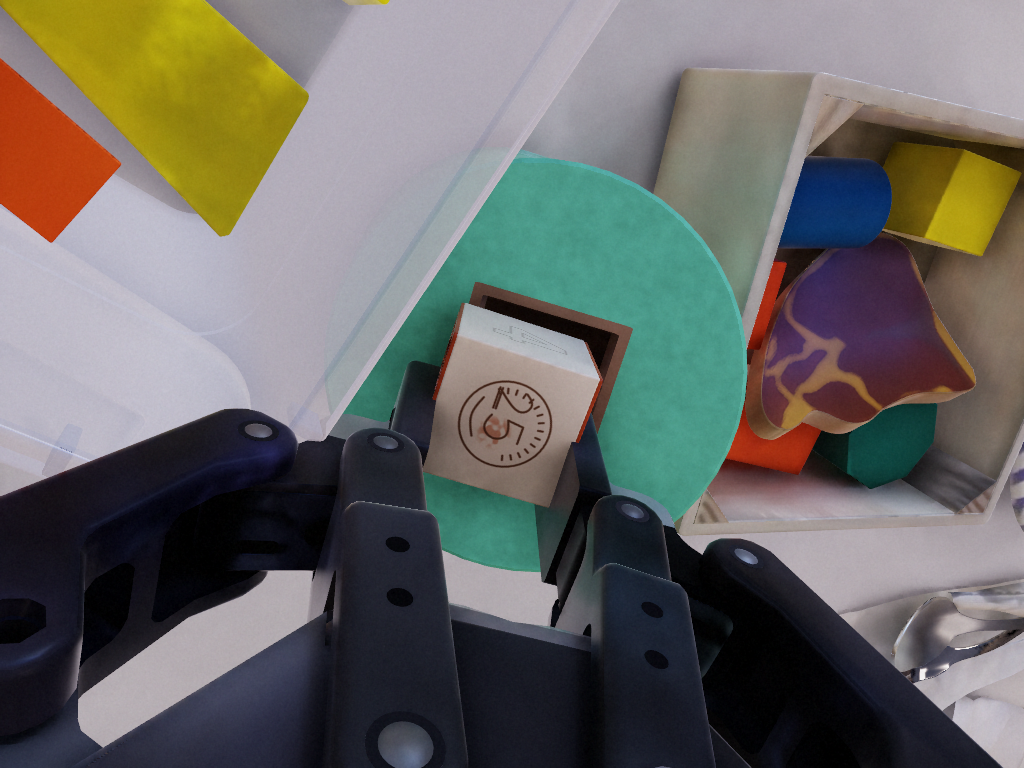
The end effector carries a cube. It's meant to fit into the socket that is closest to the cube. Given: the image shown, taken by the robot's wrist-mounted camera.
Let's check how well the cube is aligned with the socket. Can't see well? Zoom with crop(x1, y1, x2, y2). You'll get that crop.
crop(310, 260, 690, 640)
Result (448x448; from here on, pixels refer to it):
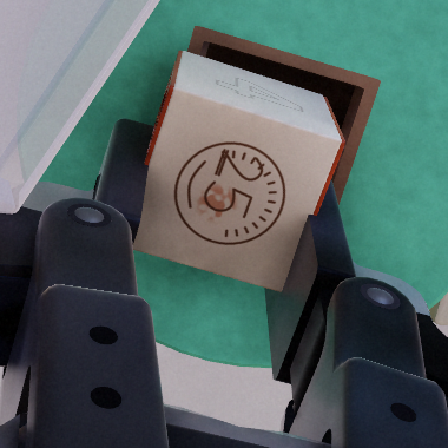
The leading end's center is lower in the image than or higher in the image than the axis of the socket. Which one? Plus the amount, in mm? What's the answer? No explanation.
higher, 0.2 mm
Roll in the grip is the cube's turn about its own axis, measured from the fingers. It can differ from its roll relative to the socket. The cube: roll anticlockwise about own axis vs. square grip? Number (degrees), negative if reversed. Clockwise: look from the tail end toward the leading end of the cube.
-1
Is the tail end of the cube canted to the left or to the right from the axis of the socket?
right
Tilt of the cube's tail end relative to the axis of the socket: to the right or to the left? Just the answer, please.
right
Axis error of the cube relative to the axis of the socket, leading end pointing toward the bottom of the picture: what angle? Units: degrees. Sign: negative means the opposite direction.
-5
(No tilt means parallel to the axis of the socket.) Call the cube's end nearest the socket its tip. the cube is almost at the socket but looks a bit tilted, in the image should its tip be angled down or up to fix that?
its tip should be angled down.
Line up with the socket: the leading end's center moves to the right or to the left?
right
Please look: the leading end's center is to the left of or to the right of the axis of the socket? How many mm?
left, 6.0 mm
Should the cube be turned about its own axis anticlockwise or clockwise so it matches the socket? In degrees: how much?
anticlockwise, 3°
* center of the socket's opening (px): (260, 139)
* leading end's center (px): (229, 140)
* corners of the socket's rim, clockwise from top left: (202, 39), (364, 88), (316, 235), (161, 189)
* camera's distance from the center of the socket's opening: 17.6 cm
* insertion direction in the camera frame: [0.07, -0.23, 0.97]
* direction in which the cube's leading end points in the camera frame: [-0.03, -0.30, 0.95]
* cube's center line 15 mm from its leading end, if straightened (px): (222, 159)
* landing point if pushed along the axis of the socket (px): (230, 138)
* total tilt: 7°
